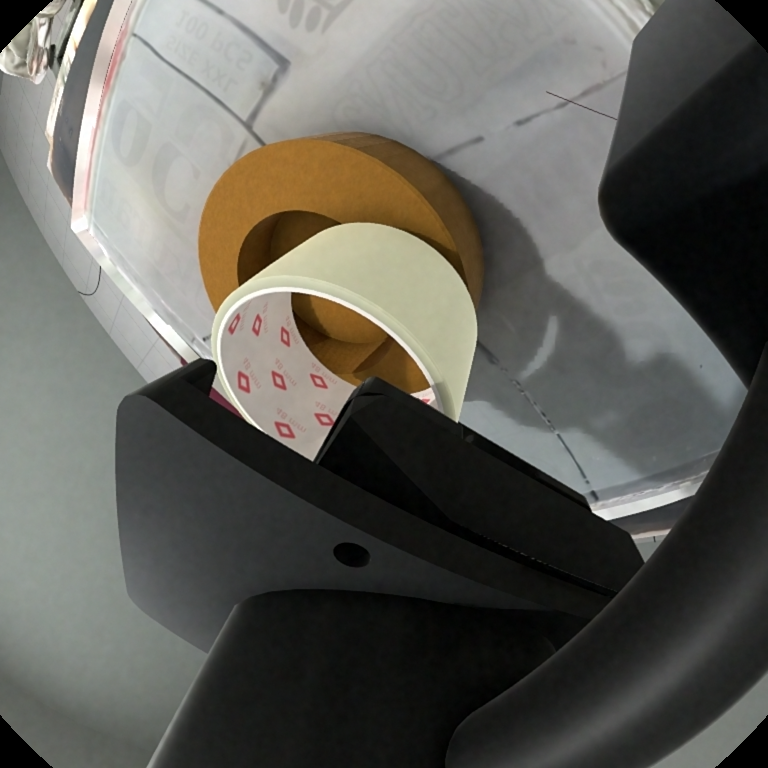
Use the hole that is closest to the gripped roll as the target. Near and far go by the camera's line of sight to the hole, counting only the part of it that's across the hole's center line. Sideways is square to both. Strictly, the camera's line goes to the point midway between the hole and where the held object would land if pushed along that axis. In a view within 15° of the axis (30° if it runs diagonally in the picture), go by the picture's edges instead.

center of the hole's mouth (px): (309, 301)
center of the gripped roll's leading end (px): (372, 323)
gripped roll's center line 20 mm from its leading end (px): (352, 351)
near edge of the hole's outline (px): (360, 237)
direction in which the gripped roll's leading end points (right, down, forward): [0.32, -0.64, 0.70]
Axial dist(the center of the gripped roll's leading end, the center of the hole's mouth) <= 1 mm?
no
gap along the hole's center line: 8 mm
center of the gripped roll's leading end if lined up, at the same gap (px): (300, 309)
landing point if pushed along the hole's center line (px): (379, 314)
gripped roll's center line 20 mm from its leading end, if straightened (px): (351, 352)
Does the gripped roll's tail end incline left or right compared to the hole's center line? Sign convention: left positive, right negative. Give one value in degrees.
-1
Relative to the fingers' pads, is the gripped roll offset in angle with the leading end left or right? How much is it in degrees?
0 degrees
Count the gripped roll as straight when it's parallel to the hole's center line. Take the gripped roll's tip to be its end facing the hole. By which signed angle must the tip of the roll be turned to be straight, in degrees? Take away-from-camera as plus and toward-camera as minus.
-3°
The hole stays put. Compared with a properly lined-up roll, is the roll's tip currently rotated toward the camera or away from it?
The tip is rotated 3° away from the camera.
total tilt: 3 degrees
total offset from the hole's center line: 35 mm
